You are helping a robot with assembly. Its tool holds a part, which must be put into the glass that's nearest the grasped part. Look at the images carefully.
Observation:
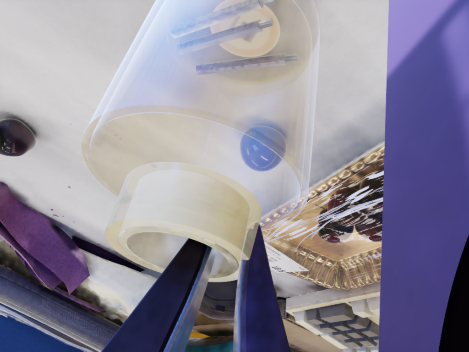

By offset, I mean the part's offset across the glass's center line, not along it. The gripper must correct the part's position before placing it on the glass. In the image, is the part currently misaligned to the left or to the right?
To the right
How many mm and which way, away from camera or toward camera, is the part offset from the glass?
16.8 mm toward the camera.
